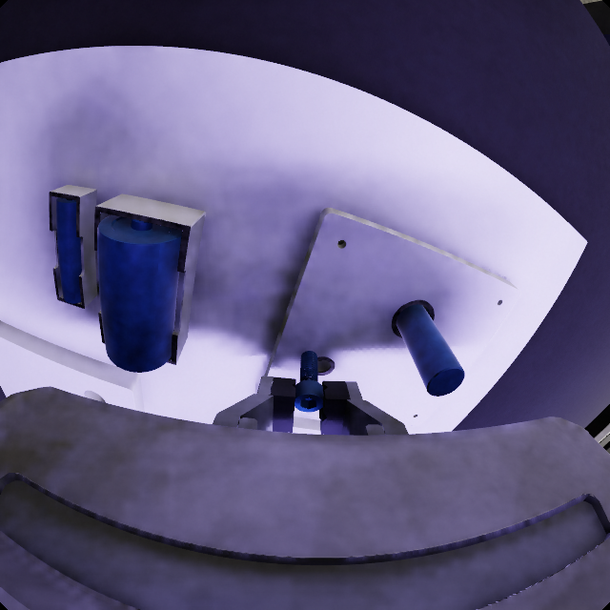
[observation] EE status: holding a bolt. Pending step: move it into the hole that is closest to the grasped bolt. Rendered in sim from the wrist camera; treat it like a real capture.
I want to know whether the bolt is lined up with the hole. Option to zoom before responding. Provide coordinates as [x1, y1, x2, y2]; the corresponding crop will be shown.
[260, 300, 360, 400]
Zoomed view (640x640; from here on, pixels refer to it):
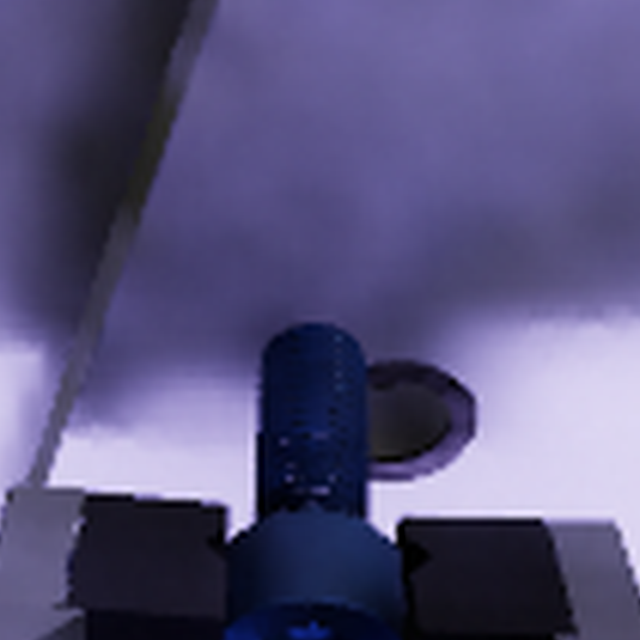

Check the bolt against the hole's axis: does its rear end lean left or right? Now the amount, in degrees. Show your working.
Leading end at [313, 362]
20 mm back along its center line: [311, 568]
If it were straight, that would be at [330, 564]
The difference has a component of 19.7 px left
At about 15.17 px/mm, that's 19.7 / 15.17 = 1.3 mm
Its rear end leans asin(1.3 / 20) = 4° that way, so its leading end points right
Answer: 4 degrees left

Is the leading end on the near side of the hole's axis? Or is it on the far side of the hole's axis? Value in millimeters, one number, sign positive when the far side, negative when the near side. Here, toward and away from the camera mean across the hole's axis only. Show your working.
Leading end at [313, 362], hole at [393, 423]
Gap along the axis ≈ 0.6 mm
Pushed straight in, it lands at [313, 357]
Its miss has a component of 74.5 px to the near side
Scale that way ≈ 9.57 px/mm
Offset = 74.5 / 9.57 = 7.8 mm
Answer: -7.8

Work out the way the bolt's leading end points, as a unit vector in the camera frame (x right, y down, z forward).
[0.02, -0.55, 0.84]

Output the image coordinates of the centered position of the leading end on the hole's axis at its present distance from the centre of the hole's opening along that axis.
[394, 429]

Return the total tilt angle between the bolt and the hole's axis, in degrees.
4
